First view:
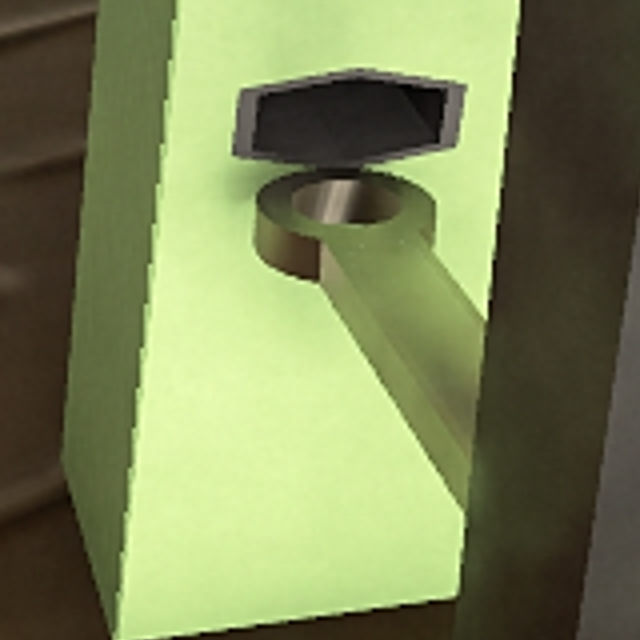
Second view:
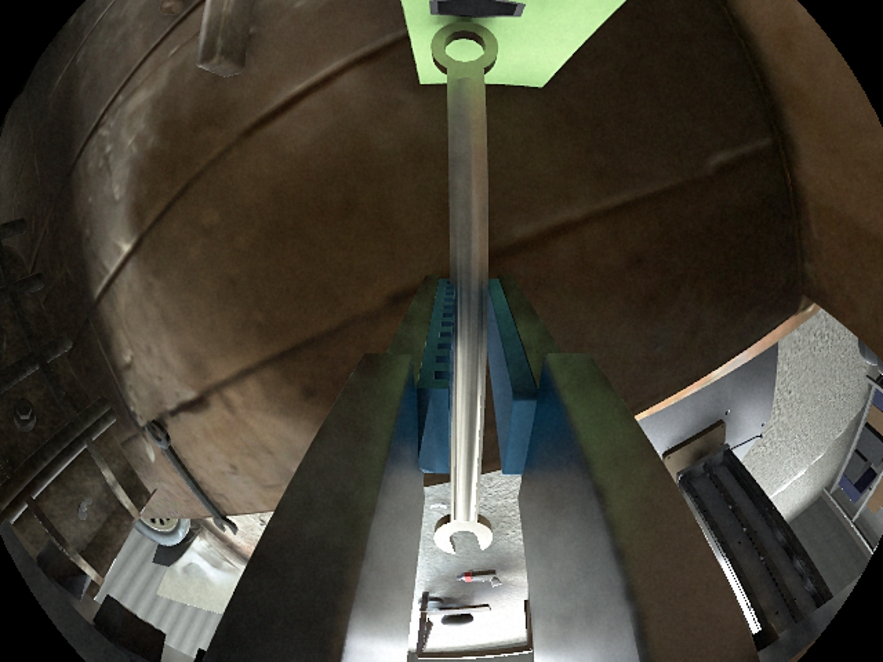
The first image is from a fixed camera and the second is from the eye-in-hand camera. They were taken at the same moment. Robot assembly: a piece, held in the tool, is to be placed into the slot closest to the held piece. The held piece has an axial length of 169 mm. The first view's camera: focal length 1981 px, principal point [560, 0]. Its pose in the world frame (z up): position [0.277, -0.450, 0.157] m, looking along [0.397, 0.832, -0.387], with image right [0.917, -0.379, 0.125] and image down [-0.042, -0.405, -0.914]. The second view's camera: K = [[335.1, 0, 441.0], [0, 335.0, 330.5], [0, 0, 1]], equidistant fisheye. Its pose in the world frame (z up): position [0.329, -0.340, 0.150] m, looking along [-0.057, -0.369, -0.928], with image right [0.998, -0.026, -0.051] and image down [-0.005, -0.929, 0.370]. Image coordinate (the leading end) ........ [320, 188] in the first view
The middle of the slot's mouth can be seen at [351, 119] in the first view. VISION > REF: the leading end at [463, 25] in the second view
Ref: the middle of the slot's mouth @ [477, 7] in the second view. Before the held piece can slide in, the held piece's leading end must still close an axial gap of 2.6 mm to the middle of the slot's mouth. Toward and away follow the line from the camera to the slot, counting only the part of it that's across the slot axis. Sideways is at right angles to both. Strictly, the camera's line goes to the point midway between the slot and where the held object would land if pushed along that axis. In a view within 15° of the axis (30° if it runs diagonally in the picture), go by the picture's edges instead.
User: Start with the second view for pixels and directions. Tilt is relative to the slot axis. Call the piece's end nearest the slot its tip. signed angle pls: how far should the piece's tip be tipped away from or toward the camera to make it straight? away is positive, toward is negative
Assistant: -5.5°
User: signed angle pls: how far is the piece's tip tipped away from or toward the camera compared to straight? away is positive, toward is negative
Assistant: +5.5°
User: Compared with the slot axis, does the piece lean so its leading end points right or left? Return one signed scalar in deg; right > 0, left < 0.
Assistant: 0.1
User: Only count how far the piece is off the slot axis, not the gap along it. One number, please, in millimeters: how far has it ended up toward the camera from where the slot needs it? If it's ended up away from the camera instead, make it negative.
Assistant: -5.7 mm
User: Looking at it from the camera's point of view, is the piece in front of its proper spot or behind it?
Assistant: behind
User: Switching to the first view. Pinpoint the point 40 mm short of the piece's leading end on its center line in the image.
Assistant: [460, 389]
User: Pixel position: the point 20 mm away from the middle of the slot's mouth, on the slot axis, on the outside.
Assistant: [416, 222]
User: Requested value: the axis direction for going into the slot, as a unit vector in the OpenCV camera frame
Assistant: [-0.38, -0.40, 0.83]
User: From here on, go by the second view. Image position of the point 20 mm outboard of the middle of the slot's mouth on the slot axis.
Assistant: [480, 72]
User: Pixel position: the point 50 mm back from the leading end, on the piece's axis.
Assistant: [468, 200]
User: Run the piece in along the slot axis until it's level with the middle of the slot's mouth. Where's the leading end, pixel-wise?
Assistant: [463, 18]
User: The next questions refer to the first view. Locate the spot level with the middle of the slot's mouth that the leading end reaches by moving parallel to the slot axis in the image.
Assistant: [313, 175]
